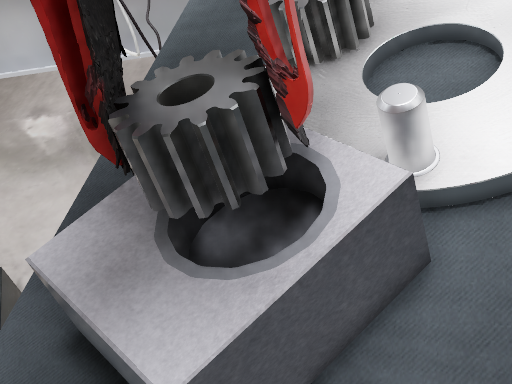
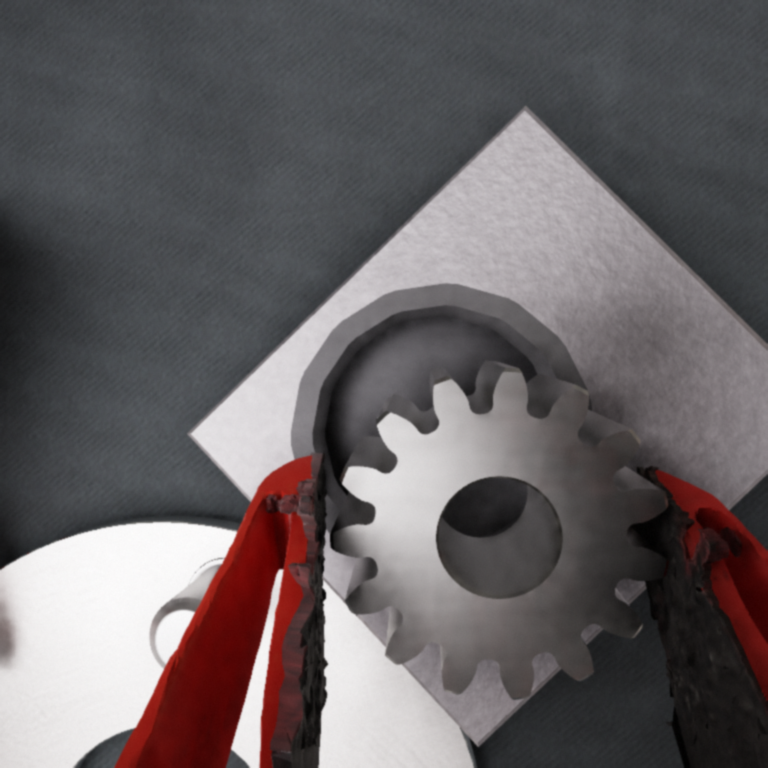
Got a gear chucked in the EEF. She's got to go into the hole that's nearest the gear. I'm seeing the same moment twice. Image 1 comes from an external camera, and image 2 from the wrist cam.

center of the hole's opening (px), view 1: (244, 204)
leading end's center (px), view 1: (218, 170)
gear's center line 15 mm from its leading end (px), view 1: (199, 124)
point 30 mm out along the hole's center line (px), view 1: (207, 116)
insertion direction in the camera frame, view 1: [0.29, 0.72, 0.63]
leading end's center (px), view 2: (480, 491)
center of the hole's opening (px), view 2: (440, 434)
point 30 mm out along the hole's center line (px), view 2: (447, 444)
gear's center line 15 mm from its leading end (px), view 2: (490, 515)
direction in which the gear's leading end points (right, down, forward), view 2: [0.05, -0.07, 1.00]
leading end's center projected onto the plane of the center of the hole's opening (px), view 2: (477, 486)
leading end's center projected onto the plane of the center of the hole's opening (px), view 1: (225, 186)
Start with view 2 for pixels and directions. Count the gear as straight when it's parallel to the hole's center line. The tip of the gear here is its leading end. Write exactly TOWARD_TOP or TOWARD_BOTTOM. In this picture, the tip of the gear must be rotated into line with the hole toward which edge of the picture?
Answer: TOWARD_BOTTOM
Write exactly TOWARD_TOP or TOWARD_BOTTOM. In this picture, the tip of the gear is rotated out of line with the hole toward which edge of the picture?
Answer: TOWARD_TOP
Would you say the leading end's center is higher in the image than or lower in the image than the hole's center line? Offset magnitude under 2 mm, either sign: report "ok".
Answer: lower
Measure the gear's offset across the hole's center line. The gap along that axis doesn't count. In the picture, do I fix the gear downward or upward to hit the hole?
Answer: Fix it upward in the picture.
